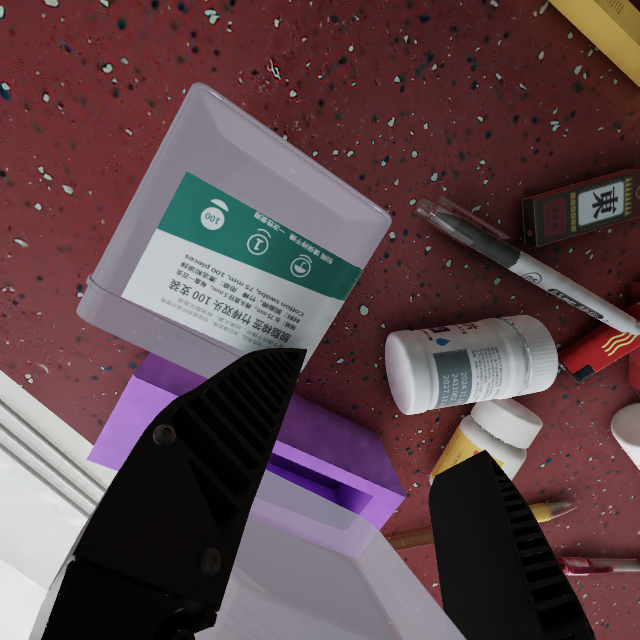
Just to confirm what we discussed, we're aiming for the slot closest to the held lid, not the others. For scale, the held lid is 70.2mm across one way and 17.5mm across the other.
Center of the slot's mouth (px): (289, 485)
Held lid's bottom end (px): (289, 506)
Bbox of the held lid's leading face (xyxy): [203, 450, 365, 558]
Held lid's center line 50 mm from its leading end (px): (326, 601)
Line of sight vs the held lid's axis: 27.9°
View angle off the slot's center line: 42.5°
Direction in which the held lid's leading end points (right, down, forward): [-0.27, 0.02, 0.96]
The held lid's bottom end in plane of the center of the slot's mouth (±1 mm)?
No
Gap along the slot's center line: 17.4 mm
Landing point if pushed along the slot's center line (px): (286, 474)
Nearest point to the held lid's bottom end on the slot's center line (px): (291, 518)
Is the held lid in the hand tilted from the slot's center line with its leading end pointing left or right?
Left
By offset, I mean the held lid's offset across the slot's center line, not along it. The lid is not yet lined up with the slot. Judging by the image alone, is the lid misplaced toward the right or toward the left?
Toward the left
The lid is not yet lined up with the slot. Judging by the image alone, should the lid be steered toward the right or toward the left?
Toward the right
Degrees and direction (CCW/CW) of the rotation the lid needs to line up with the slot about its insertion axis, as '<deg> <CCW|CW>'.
2.0 CCW
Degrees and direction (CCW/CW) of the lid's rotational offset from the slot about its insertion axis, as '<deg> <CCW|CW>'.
2.0 CW
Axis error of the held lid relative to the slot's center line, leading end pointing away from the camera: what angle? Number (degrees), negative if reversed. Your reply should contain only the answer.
18.7
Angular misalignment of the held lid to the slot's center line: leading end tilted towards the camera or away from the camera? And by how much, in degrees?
Away, 18.7°
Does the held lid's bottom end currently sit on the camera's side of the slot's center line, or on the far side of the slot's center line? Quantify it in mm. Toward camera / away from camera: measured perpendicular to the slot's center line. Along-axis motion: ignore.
Camera's side, 5.9 mm
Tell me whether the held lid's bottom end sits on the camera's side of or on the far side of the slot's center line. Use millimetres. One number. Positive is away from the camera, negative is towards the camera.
-5.9
